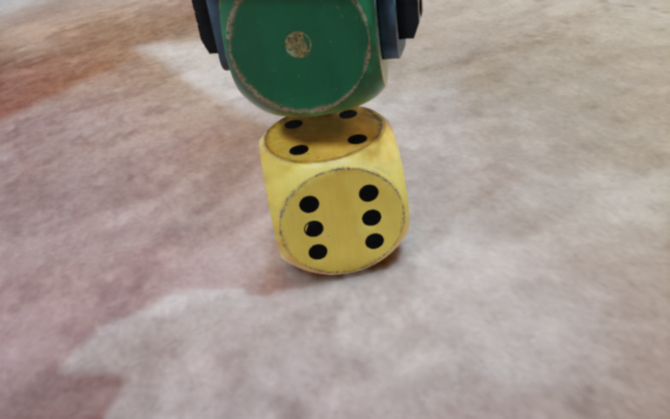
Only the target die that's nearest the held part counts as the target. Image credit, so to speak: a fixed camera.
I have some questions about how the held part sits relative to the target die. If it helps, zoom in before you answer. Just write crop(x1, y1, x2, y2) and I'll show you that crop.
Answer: crop(200, 0, 450, 250)
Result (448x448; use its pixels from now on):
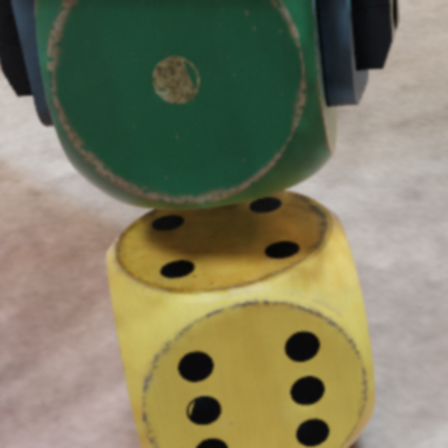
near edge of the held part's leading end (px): (222, 209)
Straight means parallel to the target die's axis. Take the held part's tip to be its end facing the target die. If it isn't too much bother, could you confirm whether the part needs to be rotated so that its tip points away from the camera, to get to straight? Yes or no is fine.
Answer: Yes
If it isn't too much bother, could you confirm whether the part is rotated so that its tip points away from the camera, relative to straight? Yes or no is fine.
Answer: No
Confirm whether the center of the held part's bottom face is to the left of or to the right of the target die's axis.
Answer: right
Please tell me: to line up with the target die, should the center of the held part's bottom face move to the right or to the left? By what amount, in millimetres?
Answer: 1 mm left
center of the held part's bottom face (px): (215, 168)
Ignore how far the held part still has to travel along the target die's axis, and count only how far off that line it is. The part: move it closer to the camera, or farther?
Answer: Closer
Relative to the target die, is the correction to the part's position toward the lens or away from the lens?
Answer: Toward the lens
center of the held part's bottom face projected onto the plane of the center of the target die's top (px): (224, 223)
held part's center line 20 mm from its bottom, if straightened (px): (201, 72)
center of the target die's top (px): (223, 235)
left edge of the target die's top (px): (107, 253)
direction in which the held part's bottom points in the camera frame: [0.13, 0.87, 0.48]
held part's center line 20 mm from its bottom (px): (201, 69)
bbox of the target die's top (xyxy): [107, 184, 338, 296]
